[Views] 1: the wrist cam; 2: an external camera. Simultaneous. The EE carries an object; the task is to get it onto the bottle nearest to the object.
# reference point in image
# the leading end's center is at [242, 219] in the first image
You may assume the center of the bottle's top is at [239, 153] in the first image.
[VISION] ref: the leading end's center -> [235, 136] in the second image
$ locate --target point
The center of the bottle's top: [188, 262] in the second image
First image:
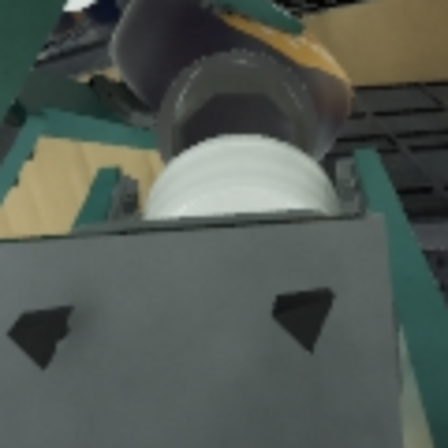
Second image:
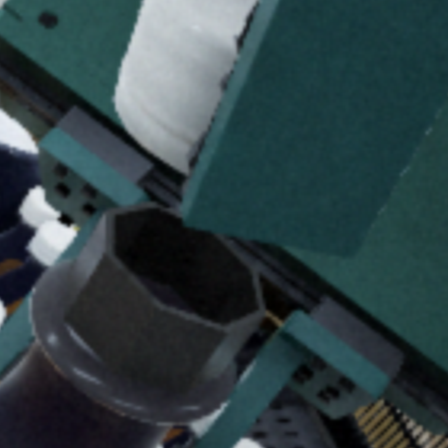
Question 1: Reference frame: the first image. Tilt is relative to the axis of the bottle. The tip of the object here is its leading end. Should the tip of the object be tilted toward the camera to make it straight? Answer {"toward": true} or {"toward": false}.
{"toward": false}
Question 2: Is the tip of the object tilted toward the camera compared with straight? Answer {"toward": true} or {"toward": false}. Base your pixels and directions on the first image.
{"toward": true}
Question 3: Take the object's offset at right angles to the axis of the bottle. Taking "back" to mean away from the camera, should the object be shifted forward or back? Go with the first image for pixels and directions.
forward
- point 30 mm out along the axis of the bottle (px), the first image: [241, 204]
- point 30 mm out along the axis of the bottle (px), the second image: [285, 120]
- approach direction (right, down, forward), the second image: [-0.56, 0.73, 0.40]
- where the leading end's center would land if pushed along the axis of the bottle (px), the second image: [159, 251]
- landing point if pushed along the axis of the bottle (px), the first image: [240, 177]
